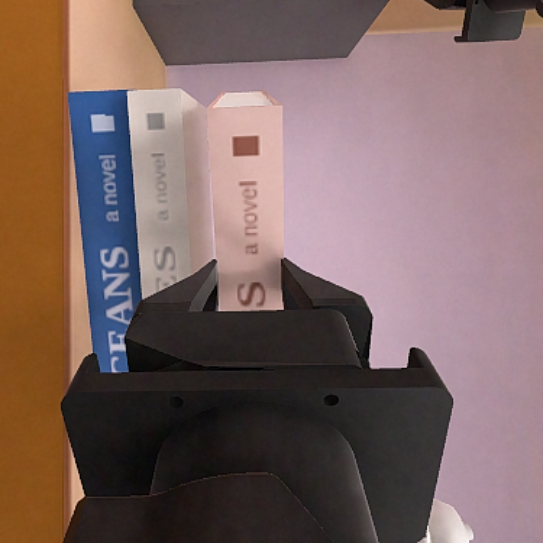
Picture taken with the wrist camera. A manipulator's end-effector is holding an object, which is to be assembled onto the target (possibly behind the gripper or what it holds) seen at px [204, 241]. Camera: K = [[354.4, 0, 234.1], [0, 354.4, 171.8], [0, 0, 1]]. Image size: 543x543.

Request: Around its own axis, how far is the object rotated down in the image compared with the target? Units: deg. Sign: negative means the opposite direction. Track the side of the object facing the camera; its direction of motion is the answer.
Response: 9

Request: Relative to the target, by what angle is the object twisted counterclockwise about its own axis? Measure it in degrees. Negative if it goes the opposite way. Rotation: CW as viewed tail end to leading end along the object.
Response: 9

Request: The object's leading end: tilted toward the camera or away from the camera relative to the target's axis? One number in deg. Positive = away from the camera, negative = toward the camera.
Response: 1

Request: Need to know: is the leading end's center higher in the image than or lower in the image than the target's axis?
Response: lower
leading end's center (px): (225, 250)
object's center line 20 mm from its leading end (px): (251, 249)
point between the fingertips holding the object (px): (249, 268)
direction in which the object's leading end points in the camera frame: [-1.00, 0.04, 0.03]
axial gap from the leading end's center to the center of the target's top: 19 mm
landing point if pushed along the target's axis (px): (201, 251)
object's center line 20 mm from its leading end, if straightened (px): (251, 249)
